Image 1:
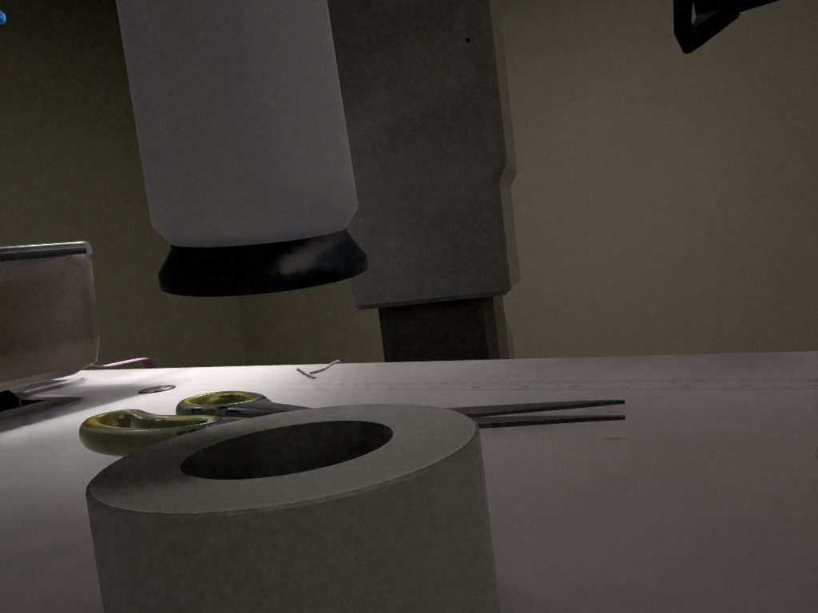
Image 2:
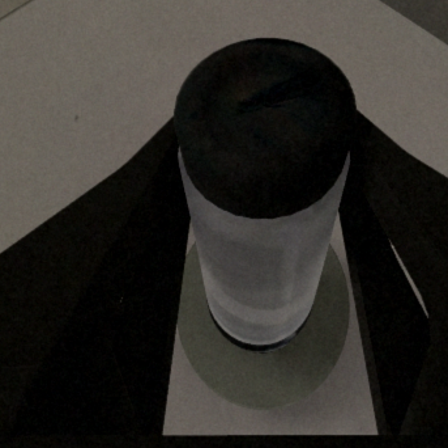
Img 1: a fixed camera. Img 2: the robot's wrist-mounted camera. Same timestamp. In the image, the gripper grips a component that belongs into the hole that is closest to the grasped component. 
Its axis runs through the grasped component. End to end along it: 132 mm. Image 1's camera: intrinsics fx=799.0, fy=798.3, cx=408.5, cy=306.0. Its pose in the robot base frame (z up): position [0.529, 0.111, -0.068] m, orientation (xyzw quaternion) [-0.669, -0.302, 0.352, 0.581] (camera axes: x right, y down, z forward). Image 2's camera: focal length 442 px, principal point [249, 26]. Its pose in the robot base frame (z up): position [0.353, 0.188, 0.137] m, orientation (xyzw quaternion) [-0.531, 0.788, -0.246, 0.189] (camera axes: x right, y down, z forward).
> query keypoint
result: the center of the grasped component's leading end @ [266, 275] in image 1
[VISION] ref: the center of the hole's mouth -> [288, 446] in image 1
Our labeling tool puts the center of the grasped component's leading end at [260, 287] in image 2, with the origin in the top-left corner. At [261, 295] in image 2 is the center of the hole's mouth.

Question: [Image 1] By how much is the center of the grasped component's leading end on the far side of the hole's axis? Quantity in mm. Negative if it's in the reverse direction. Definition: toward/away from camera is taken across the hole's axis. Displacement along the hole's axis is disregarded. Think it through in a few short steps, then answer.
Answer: Lower end at [266, 275], hole at [288, 446]
Gap along the axis ≈ 37.2 mm
Pushed straight in, it lands at [289, 446]
Its miss has a component of 0.4 px to the far side
Scale that way ≈ 1.06 px/mm
Offset = 0.4 / 1.06 = 0.4 mm
So: 0.4
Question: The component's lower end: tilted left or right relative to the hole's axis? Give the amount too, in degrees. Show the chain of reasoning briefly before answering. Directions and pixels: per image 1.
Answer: Lower end at [266, 275]
50 mm back along its center line: [239, 29]
If it were straight, that would be at [234, 36]
The difference has a component of 5.7 px right
At about 4.99 px/mm, that's 5.7 / 4.99 = 1.1 mm
Its top leans asin(1.1 / 50) = 1° that way, so its lower end points left
So: left, 1°
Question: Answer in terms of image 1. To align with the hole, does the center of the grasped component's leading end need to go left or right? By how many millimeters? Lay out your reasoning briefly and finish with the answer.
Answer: Lower end at [266, 275], hole at [288, 446]
Gap along the axis ≈ 37.2 mm
Pushed straight in, it lands at [289, 446]
Its miss has a component of 0.7 px right
Scale that way ≈ 4.7 px/mm
Offset = 0.7 / 4.7 = 0.1 mm
So: left, 0.1 mm
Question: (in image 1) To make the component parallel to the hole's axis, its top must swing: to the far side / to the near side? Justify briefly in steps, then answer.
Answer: If it were straight, the component would be seen about 89° from end-on
It's seen about 81° from end-on
Its top leans 89 - 81 = 8° to the near side, so its lower end points to the far side
So: far side
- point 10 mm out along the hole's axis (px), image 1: [282, 401]
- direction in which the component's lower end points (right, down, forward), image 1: [0.07, 0.98, 0.21]
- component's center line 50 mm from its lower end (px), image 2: [255, 245]
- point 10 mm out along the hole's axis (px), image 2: [261, 293]
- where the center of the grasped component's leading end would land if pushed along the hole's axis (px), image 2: [261, 296]
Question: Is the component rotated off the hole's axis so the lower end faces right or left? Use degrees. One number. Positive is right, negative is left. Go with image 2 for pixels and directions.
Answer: 1
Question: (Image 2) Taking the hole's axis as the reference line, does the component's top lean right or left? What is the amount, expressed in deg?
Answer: left, 1°
